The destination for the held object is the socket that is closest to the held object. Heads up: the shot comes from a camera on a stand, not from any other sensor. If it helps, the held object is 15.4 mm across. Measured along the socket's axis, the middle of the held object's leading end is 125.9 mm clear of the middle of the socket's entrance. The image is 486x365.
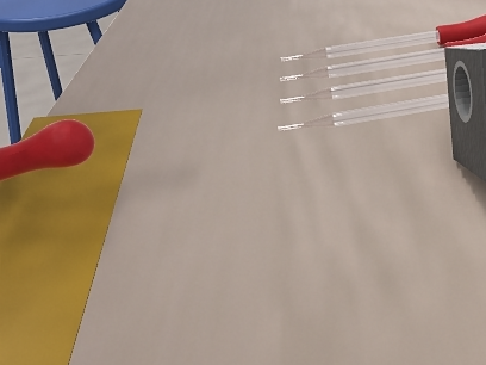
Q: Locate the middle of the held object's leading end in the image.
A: [88, 136]

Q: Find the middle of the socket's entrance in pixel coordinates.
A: [462, 91]

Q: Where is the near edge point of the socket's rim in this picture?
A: [469, 90]

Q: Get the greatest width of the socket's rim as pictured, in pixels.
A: 52

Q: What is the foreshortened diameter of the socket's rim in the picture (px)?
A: 15

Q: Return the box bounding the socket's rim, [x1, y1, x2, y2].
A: [454, 65, 470, 117]

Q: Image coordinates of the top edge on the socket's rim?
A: [459, 65]

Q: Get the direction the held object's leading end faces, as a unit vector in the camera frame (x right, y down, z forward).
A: [0.94, -0.27, -0.20]

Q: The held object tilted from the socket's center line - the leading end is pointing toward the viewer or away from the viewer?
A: Toward

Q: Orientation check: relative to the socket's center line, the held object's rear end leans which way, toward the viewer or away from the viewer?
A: Away

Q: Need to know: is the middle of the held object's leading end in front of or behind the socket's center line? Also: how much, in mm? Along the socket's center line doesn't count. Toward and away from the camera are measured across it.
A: 0.5 mm behind

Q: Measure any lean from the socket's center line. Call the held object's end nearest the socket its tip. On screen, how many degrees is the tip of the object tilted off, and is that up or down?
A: 9.5°, up
